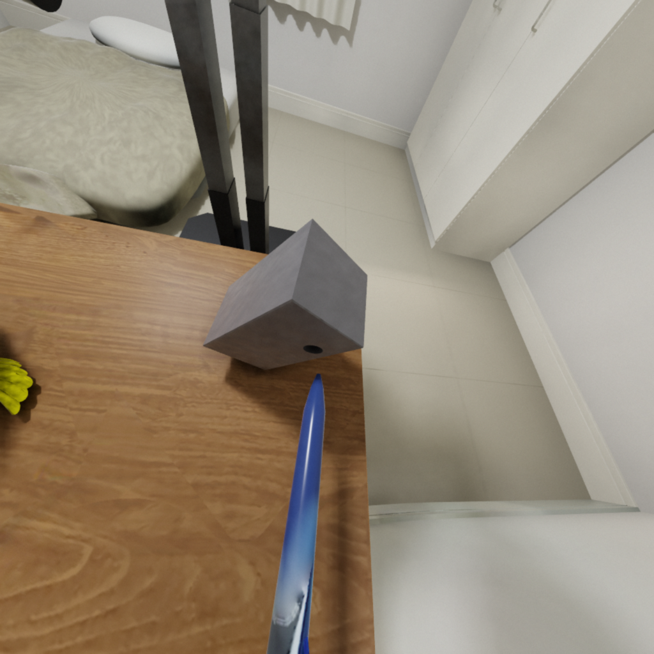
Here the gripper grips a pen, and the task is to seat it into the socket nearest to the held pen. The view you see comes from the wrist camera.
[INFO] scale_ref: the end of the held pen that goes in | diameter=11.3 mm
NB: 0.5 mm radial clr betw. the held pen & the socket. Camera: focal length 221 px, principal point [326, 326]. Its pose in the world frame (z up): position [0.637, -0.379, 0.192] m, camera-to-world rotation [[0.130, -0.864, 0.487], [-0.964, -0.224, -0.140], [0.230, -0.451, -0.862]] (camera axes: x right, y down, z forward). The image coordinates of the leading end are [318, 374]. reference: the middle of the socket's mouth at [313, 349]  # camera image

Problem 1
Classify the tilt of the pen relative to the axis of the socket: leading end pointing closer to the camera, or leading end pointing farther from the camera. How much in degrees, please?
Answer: farther, 11°

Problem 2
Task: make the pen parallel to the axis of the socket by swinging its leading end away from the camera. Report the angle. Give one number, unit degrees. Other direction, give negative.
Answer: -11

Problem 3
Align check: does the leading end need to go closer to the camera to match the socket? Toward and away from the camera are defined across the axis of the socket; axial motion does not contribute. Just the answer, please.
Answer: no

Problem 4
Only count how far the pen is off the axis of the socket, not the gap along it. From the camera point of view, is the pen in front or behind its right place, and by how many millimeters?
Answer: In front, 3.2 mm

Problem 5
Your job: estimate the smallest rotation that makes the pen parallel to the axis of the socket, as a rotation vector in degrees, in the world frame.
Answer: [0, -11, 0]

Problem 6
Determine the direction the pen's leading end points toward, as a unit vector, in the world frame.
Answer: [0.98, 0.00, -0.20]

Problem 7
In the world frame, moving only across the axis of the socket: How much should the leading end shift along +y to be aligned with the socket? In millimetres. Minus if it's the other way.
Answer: 5.3

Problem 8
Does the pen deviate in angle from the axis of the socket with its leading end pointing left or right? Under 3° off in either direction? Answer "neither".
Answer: neither

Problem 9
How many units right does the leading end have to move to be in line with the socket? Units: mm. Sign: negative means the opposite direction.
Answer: -5.7

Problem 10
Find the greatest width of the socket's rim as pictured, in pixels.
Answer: 20 px

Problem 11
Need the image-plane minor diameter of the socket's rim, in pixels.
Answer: 8 px

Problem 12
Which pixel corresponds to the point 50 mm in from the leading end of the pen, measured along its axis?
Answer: [306, 480]

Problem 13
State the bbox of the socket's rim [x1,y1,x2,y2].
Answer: [303, 345, 322, 353]

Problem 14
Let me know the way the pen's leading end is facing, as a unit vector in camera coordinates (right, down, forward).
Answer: [0.08, -0.76, 0.65]

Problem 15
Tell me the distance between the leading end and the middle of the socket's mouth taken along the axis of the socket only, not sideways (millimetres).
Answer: 16.0 mm

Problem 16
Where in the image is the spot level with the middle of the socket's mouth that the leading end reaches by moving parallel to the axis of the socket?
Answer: [322, 349]

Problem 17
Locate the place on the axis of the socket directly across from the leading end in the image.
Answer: [308, 374]
